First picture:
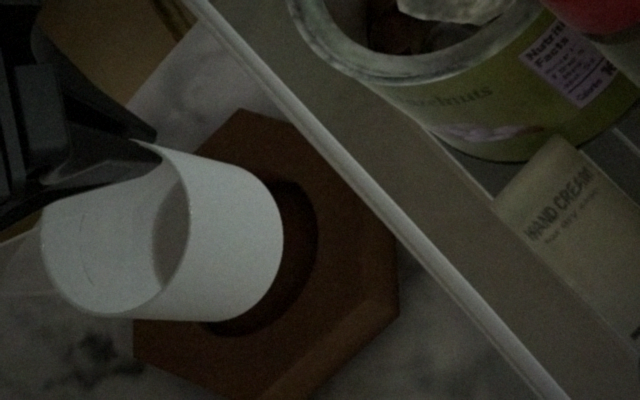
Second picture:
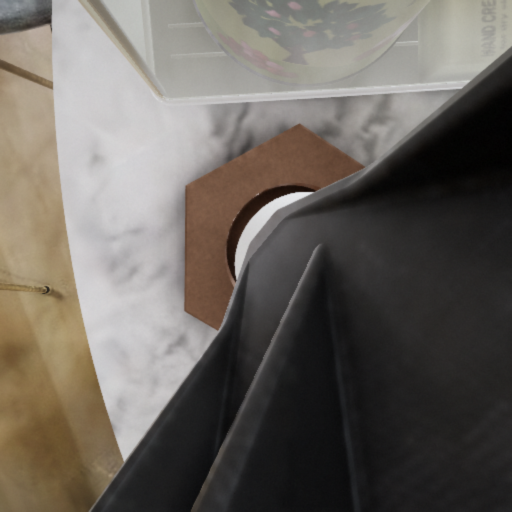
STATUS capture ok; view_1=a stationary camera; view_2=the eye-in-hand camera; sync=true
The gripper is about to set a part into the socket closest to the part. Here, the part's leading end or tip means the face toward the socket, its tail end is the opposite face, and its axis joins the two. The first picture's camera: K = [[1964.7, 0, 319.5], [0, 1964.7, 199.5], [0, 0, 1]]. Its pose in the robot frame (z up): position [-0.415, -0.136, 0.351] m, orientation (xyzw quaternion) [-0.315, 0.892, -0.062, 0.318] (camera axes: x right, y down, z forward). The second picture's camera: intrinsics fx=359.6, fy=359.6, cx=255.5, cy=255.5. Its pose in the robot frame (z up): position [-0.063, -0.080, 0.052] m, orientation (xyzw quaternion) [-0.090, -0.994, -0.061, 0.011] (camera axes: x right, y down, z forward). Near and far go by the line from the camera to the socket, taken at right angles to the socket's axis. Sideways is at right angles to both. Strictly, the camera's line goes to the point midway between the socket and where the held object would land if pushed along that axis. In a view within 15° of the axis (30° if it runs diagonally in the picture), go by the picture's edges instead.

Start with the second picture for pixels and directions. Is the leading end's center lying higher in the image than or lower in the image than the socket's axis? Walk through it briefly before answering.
Leading end at [299, 259], socket at [293, 252]
Gap along the axis ≈ 11.5 mm
Pushed straight in, it lands at [294, 255]
Its miss has a component of 2.3 px toward the bottom of the picture
Scale that way ≈ 2.78 px/mm
Offset = 2.3 / 2.78 = 0.8 mm
Answer: Lower
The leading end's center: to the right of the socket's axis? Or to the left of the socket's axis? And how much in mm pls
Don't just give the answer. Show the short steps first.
Leading end at [299, 259], socket at [293, 252]
Gap along the axis ≈ 11.5 mm
Pushed straight in, it lands at [294, 255]
Its miss has a component of 0.8 px to the right
Scale that way ≈ 2.79 px/mm
Offset = 0.8 / 2.79 = 0.3 mm
Answer: 0.3 mm right
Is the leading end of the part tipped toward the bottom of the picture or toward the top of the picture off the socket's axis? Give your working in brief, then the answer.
Leading end at [299, 259]
10 mm back along its center line: [311, 267]
If it were straight, that would be at [304, 263]
The difference has a component of 3.9 px toward the bottom of the picture
At about 3.31 px/mm, that's 3.9 / 3.31 = 1.2 mm
Its tail end leans asin(1.2 / 10) = 7° that way, so its leading end points toward the top of the picture
Answer: Up
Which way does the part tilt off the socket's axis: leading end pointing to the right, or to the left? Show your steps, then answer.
Leading end at [299, 259]
10 mm back along its center line: [311, 267]
If it were straight, that would be at [304, 263]
The difference has a component of 6.7 px to the right
At about 3.33 px/mm, that's 6.7 / 3.33 = 2.0 mm
Its tail end leans asin(2.0 / 10) = 12° that way, so its leading end points to the left
Answer: Left
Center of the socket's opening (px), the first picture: [242, 251]
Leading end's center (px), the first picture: [217, 242]
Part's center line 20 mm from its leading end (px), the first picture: [176, 237]
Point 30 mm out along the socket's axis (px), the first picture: [179, 219]
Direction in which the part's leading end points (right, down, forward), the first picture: [0.50, 0.09, 0.86]
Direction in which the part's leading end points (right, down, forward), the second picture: [-0.23, -0.23, 0.94]
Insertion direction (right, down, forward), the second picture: [-0.03, -0.12, 0.99]
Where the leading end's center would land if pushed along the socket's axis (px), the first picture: [241, 254]
